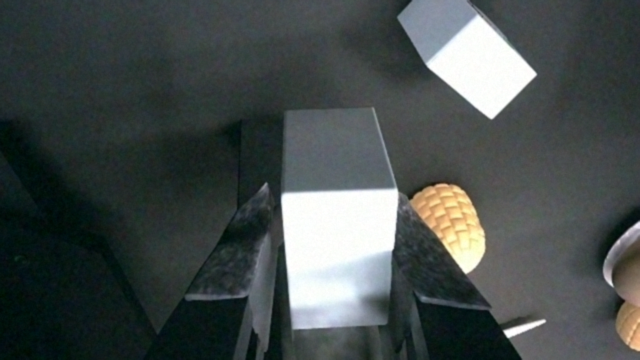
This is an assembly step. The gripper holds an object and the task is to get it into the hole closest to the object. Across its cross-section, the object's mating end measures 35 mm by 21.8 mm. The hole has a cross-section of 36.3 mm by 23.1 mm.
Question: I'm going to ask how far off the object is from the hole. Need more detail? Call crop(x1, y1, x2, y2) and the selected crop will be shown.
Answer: crop(200, 30, 530, 360)
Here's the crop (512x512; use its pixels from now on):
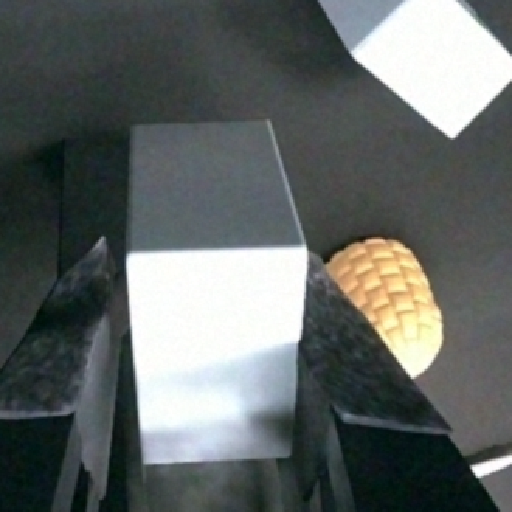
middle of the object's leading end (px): (208, 376)
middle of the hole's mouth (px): (206, 438)
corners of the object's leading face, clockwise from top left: (143, 308), (261, 303), (291, 462), (142, 469)
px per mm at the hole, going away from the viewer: 4.9
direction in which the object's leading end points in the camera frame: [0.02, 0.83, 0.56]
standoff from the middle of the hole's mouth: 19.8 mm
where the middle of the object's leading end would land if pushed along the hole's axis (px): (201, 446)
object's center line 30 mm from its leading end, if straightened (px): (224, 235)

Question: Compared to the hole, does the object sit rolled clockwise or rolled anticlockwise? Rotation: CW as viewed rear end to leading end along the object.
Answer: clockwise

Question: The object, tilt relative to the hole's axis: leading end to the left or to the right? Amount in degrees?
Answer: right, 5 degrees

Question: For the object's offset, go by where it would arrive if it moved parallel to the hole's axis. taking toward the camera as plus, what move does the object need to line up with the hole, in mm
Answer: -1.7 mm

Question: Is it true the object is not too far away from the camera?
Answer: Yes

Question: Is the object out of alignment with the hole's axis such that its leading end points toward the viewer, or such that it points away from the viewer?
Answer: toward

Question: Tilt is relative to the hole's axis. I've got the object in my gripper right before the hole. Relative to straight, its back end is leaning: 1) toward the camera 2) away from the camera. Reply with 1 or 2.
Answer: 2

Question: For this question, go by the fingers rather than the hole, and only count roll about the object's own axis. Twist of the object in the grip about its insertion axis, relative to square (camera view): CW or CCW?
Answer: CCW

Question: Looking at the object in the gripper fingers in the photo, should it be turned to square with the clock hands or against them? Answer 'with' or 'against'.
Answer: with

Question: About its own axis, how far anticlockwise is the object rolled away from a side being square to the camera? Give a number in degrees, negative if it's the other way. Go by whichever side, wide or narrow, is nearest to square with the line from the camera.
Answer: +3
